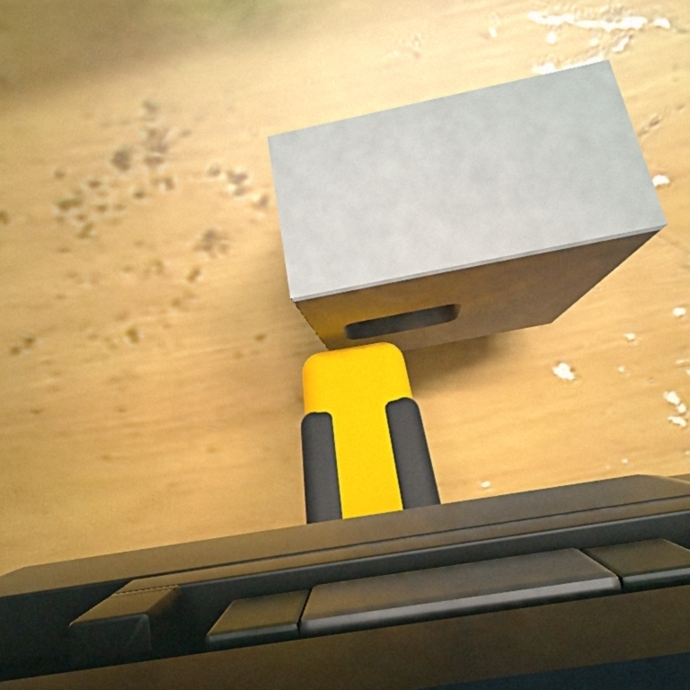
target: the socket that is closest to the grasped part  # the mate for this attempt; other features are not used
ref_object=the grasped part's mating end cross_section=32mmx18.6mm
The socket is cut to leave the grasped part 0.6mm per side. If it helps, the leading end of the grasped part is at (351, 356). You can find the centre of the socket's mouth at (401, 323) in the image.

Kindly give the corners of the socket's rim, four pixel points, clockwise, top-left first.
(340, 325), (463, 301), (455, 321), (348, 341)

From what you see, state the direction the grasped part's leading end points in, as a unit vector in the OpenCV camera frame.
[-0.11, -0.80, 0.59]

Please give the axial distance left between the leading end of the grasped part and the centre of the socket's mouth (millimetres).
5.3 mm

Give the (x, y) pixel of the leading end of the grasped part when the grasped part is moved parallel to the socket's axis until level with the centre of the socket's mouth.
(349, 340)

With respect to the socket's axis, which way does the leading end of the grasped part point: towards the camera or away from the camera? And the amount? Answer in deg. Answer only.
away, 22°

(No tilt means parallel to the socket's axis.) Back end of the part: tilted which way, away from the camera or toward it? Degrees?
Toward the camera, 22°

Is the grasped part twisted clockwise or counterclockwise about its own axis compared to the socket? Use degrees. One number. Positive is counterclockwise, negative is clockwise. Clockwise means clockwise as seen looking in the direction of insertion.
-2

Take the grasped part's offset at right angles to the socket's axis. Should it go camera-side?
Yes.

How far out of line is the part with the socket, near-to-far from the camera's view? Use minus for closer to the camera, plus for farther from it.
+8.3 mm

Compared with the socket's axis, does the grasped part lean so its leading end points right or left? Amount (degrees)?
0°

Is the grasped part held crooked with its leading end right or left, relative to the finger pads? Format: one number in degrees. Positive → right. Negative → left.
0

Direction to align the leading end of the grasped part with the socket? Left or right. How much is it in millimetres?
right, 16.2 mm

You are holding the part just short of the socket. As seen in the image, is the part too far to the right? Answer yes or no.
No

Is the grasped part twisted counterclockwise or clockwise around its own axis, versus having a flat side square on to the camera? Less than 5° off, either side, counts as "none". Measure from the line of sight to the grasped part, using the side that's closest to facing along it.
none
